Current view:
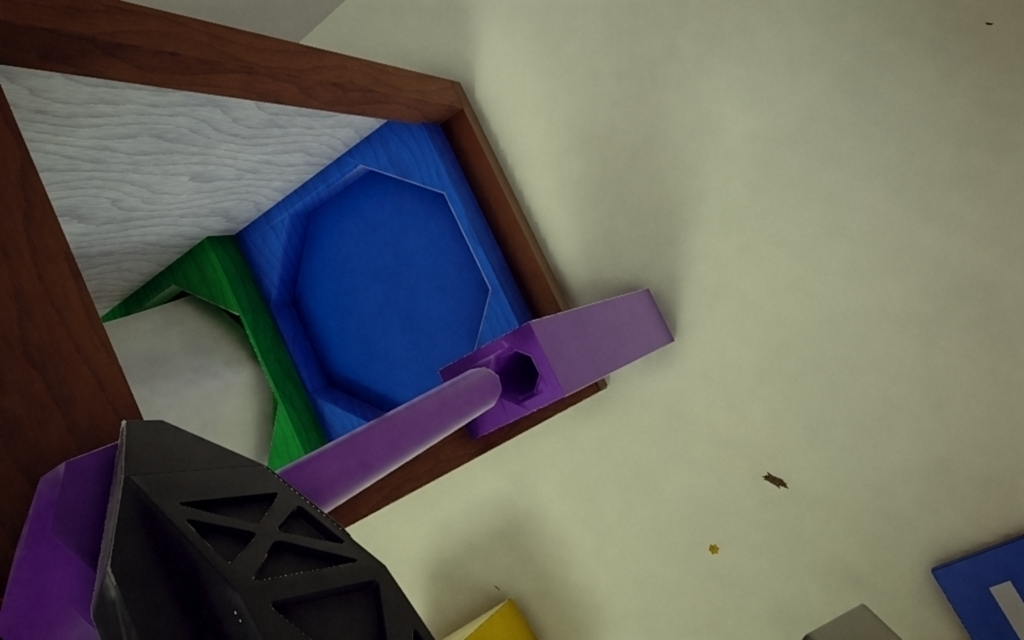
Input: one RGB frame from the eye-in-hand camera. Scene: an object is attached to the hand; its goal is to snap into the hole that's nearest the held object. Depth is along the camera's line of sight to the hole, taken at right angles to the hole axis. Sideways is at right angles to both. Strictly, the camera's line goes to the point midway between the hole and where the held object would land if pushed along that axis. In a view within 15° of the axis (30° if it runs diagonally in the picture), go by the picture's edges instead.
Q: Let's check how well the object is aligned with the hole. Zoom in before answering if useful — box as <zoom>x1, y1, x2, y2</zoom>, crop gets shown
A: <zoom>390, 280, 590, 480</zoom>
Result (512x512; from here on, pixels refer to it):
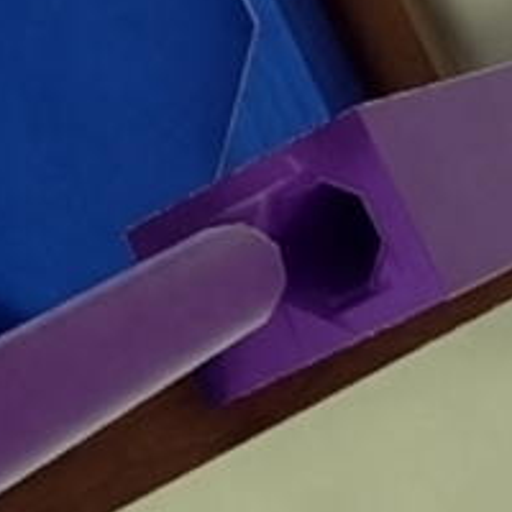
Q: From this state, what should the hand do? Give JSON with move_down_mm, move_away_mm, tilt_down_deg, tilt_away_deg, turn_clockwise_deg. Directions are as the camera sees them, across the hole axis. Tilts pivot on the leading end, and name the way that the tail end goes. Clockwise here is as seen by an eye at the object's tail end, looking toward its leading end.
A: {"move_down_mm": 0.3, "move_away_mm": 0.4, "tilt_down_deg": -4, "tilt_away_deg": 2, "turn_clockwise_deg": 0}
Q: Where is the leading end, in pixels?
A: (250,266)
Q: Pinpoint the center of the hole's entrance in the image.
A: (319,243)
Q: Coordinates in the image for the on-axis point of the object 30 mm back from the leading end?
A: (86,361)
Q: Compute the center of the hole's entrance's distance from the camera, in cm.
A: 21.1 cm
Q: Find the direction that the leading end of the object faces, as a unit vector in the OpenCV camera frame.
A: [0.40, -0.18, 0.90]
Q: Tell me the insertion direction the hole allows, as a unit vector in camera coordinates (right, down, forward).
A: [0.45, -0.12, 0.88]
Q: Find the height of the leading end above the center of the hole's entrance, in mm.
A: 14.3 mm
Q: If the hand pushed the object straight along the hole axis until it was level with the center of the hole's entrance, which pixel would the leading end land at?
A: (321,238)
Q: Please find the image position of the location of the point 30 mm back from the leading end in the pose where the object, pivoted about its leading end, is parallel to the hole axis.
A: (65,339)
